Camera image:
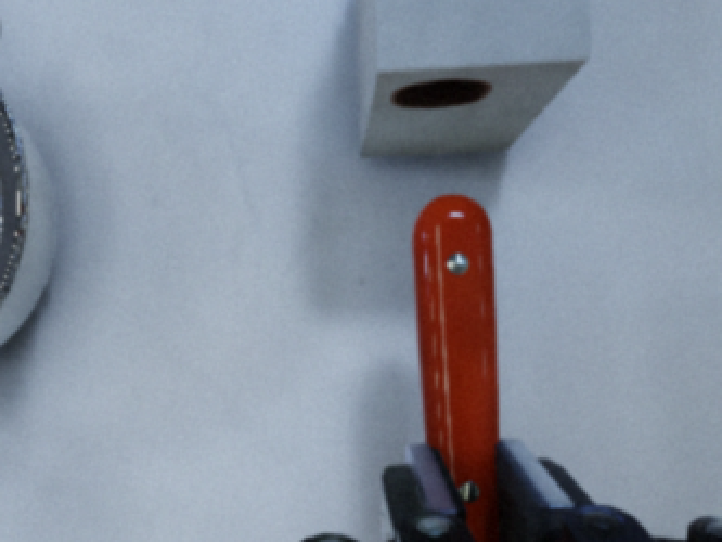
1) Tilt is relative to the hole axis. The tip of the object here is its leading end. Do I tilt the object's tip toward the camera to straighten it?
Yes.
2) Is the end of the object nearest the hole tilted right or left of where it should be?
left
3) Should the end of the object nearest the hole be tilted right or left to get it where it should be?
right
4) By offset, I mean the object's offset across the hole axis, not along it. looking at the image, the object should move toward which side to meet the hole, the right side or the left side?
the left side
